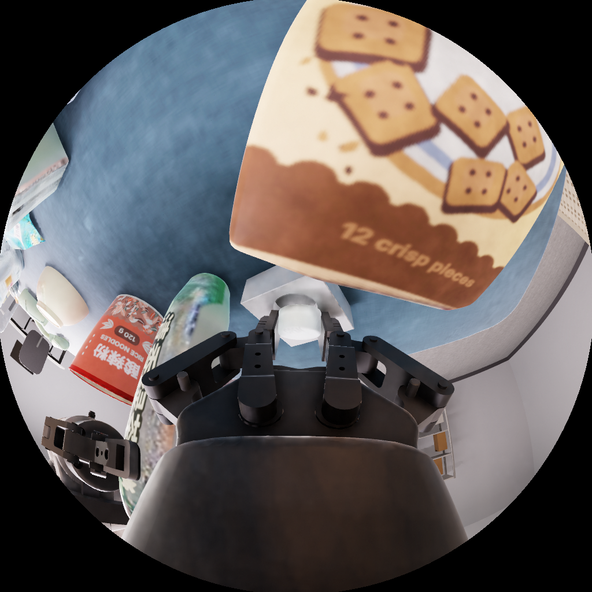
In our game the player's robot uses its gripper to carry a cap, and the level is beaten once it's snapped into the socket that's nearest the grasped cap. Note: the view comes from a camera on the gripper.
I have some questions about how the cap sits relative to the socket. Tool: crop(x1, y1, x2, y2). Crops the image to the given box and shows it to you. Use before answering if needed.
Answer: crop(250, 280, 350, 380)
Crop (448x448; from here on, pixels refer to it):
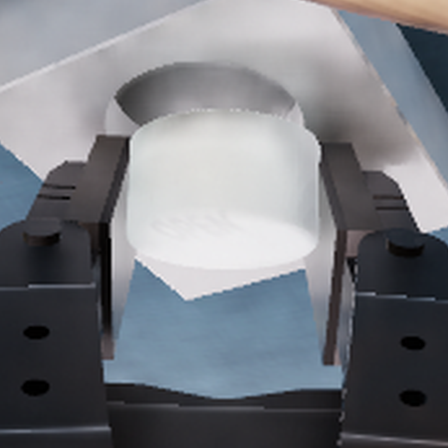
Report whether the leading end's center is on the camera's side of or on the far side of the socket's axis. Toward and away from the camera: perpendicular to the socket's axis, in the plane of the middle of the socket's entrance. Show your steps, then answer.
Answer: Leading end at [224, 148], socket at [204, 129]
Gap along the axis ≈ 6.3 mm
Pushed straight in, it lands at [225, 118]
Its miss has a component of 11.5 px towards the camera
Scale that way ≈ 3.82 px/mm
Offset = 11.5 / 3.82 = 3.0 mm
Answer: camera's side
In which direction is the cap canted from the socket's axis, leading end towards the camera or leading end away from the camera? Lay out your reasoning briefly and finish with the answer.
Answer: Leading end at [224, 148]
10 mm back along its center line: [223, 206]
If it were straight, that would be at [224, 199]
The difference has a component of 10.0 px away from the camera
At about 3.65 px/mm, that's 10.0 / 3.65 = 2.7 mm
Its rear end leans asin(2.7 / 10) = 16° that way, so its leading end points towards the camera
Answer: towards
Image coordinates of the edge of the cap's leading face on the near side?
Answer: [226, 108]
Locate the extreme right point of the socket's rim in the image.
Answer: [303, 131]
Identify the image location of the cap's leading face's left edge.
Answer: [130, 145]
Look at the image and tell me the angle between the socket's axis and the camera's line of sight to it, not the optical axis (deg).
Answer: 51 degrees
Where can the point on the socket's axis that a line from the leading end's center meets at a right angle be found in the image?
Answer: [203, 159]
